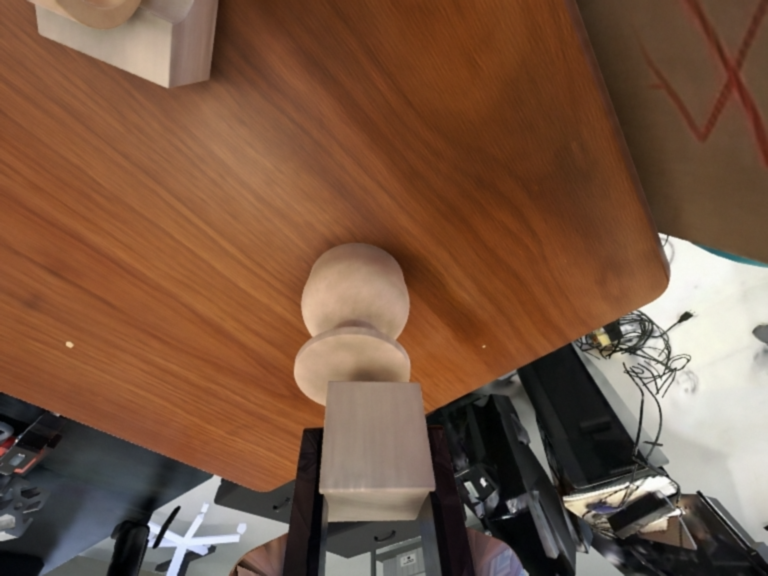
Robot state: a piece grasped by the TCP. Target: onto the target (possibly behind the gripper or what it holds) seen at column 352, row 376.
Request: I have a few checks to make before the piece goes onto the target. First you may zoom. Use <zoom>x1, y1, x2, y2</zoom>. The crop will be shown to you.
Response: <zoom>200, 280, 450, 530</zoom>
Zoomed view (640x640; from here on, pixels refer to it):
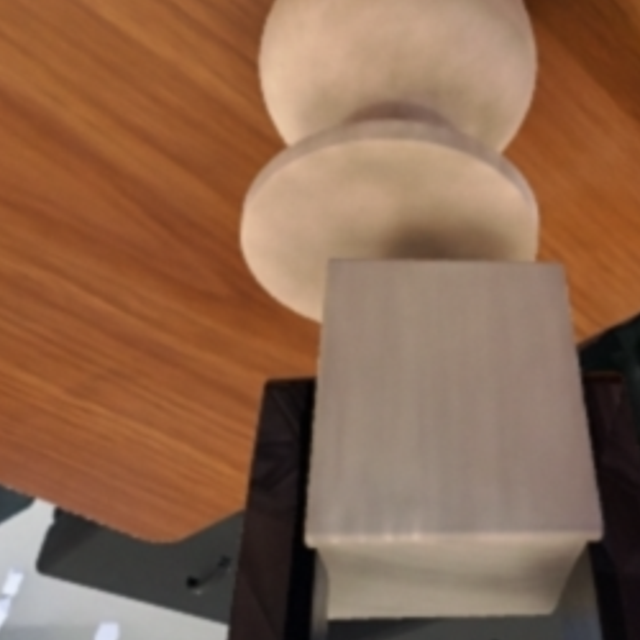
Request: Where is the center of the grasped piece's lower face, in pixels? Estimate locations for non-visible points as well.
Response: (436, 317)
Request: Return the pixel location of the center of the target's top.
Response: (391, 248)
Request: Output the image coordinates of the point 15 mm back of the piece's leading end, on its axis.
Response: (438, 437)
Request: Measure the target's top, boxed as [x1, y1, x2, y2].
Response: [238, 140, 538, 335]
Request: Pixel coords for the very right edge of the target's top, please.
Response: (539, 248)
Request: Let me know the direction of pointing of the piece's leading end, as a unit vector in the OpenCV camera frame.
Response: [-0.04, -0.68, 0.73]
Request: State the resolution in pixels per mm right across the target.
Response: 7.3
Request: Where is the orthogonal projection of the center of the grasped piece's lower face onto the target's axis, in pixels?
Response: (388, 307)
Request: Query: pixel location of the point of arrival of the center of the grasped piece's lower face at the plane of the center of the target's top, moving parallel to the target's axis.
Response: (436, 258)
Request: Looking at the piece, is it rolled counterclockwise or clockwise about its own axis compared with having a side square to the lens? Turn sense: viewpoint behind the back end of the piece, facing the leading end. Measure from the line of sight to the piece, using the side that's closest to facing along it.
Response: Clockwise
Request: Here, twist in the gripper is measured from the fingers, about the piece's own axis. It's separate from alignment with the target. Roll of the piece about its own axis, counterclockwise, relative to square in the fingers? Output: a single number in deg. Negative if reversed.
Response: -3
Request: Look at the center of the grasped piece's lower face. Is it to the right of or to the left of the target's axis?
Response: Right
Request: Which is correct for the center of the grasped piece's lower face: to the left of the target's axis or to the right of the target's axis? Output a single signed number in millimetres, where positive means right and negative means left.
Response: +6.3
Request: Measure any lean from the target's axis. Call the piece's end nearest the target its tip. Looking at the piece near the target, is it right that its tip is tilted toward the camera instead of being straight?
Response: Yes
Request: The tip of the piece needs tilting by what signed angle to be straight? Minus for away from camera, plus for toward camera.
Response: -7°
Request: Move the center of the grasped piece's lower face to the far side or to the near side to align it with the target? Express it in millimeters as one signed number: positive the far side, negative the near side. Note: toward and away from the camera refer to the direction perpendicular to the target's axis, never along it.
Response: -2.1
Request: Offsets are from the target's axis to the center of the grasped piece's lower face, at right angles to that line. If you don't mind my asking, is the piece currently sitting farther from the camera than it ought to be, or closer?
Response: farther
